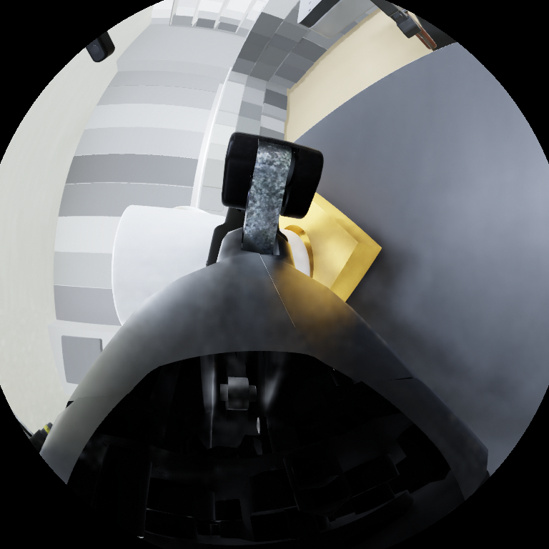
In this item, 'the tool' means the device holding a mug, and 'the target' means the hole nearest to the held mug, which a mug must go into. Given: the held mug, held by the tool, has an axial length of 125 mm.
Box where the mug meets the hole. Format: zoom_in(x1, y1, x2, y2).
zoom_in(50, 110, 390, 450)
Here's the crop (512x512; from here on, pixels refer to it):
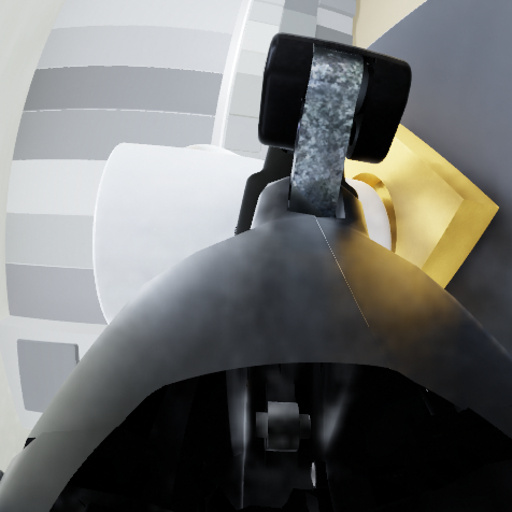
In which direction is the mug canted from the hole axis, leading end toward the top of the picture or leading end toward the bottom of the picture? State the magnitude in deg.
Up, 1 degree
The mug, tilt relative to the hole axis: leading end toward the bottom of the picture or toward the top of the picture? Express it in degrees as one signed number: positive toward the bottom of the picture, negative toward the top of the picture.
-1
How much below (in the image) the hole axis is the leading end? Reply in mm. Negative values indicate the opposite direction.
+3
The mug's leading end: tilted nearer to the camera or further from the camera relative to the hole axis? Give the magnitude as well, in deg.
Further, 3 degrees
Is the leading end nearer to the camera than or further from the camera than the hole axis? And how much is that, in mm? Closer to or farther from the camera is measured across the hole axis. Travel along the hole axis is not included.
Nearer, 1 mm
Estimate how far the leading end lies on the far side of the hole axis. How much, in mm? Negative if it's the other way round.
-1
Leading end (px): [354, 242]
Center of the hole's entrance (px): [357, 237]
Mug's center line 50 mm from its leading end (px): [268, 240]
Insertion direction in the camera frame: [0.90, 0.04, 0.43]
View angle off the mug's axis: 59 degrees
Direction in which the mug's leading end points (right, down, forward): [0.88, 0.02, 0.47]
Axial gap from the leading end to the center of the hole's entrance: 2 mm
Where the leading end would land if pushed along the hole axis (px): [358, 243]
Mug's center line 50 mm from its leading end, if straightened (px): [267, 238]
